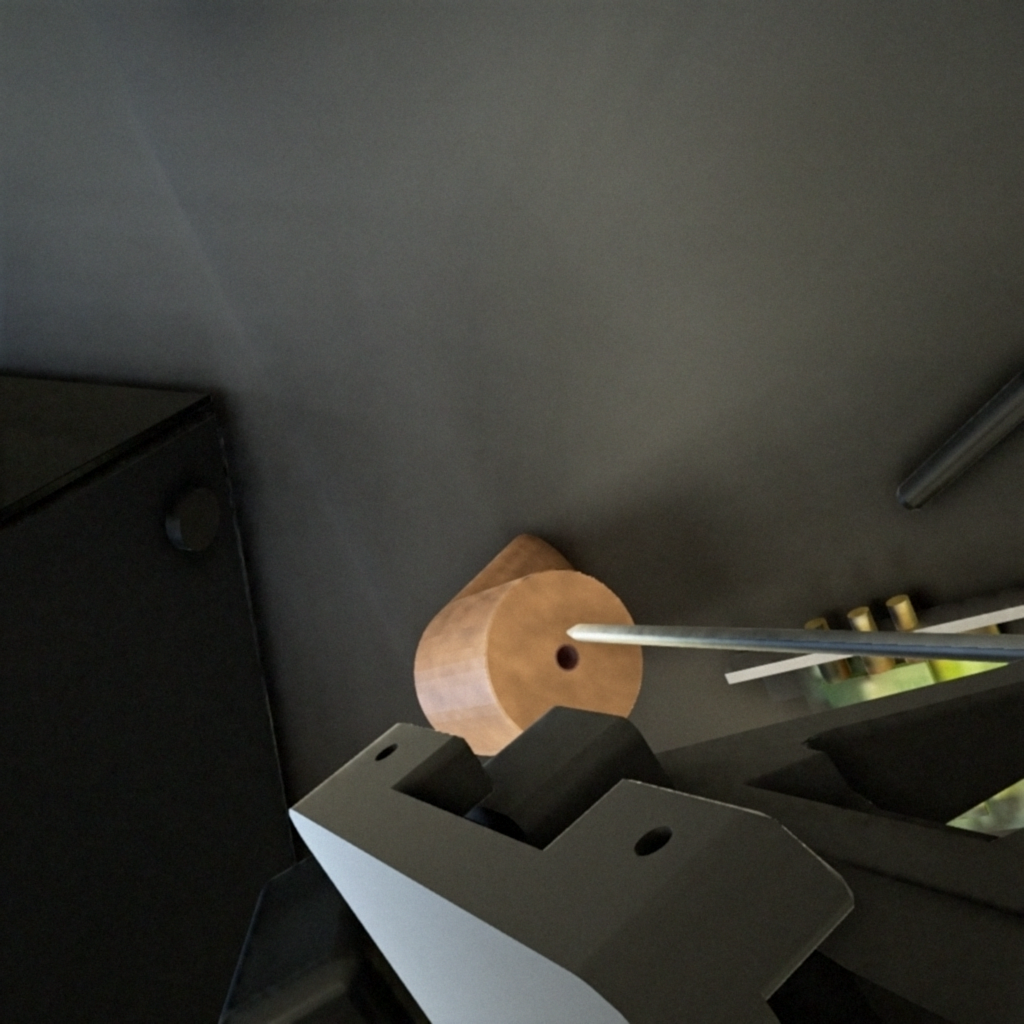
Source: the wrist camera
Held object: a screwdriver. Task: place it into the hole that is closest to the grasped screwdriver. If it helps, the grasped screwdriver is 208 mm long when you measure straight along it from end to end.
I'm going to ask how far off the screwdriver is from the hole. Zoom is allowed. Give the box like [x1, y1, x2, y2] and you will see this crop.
[500, 570, 620, 690]
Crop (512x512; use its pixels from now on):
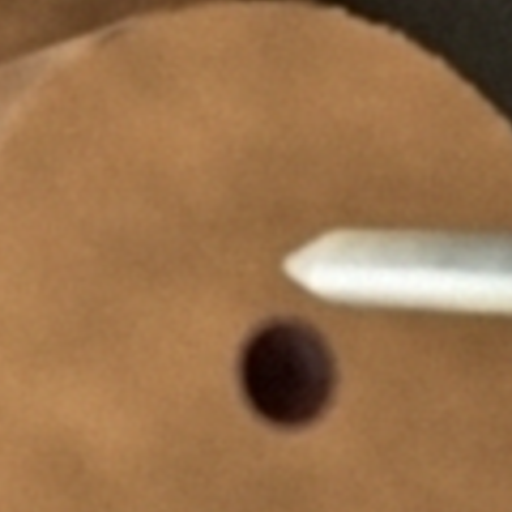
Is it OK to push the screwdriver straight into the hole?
No. Swing the screwdriver's rear end 8° up in the image and 3° away from the camera, pivoting on its leading end. Shift the screwdriver 5.8 mm down in the image and 1.4 mm away from the camera. Then slide it straight in.
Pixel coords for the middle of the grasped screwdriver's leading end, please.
(291, 265)
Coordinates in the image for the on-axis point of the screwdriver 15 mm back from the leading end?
(425, 271)
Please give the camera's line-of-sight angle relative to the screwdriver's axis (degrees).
28°
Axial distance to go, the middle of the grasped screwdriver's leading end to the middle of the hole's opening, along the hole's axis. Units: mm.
5.6 mm
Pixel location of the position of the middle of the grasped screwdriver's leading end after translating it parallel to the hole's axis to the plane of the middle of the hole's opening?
(242, 277)
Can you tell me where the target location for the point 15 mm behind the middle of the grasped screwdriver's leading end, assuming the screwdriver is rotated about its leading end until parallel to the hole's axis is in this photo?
(429, 231)
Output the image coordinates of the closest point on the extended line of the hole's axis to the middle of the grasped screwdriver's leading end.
(336, 363)
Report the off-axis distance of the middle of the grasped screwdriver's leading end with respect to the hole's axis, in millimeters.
6.0 mm
